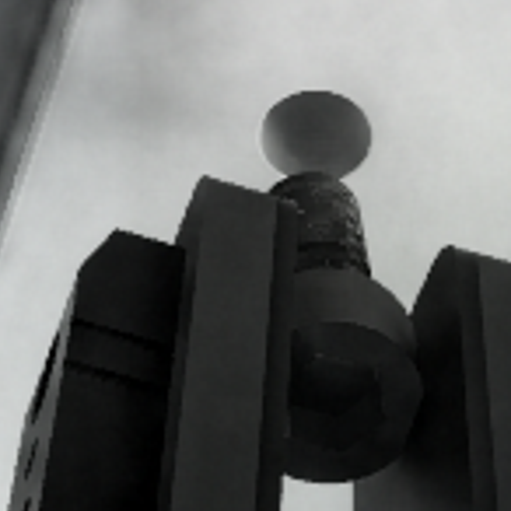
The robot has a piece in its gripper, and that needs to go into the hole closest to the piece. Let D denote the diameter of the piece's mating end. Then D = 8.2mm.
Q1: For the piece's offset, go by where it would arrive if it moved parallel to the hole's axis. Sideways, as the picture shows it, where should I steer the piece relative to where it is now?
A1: Further right
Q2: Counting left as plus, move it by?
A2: -1 mm
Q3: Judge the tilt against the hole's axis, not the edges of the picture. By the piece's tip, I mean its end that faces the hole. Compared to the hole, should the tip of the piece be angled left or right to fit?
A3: Right.
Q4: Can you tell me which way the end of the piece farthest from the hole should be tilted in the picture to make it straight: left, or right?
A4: Left
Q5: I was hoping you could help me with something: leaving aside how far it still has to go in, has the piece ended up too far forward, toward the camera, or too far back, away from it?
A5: forward
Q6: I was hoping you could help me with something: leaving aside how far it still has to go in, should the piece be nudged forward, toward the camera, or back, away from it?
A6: back
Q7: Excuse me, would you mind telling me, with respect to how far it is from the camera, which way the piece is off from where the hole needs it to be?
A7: Too near the camera
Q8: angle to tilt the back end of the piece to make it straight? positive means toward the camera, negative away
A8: -9°
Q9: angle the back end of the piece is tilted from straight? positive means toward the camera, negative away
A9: +9°
